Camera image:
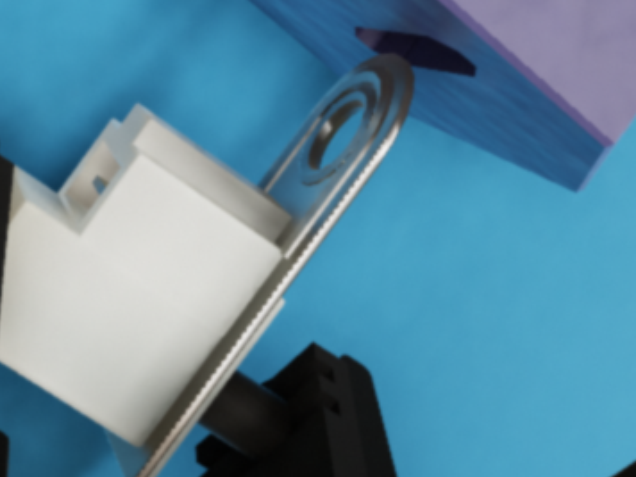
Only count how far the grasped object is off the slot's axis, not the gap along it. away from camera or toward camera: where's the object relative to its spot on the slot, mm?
away from camera, 2.6 mm
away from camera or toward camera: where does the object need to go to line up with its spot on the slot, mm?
toward camera, 2.6 mm
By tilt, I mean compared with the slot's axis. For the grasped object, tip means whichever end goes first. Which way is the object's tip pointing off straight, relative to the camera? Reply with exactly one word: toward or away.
toward
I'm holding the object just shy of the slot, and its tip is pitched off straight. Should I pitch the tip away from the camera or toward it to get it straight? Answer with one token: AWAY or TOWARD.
AWAY
